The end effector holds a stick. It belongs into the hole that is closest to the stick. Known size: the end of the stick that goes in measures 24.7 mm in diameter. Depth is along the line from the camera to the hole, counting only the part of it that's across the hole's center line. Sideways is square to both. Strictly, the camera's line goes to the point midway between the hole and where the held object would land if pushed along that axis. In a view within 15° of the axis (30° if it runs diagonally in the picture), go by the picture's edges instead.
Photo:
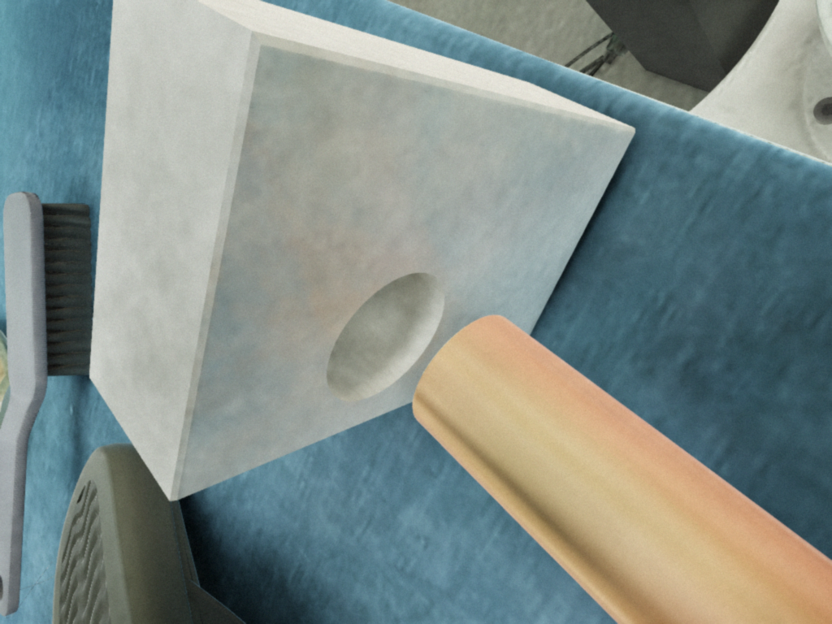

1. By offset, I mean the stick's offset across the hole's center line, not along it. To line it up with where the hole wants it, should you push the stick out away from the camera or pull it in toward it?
Pull in
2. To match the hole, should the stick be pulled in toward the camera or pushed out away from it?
Pulled in
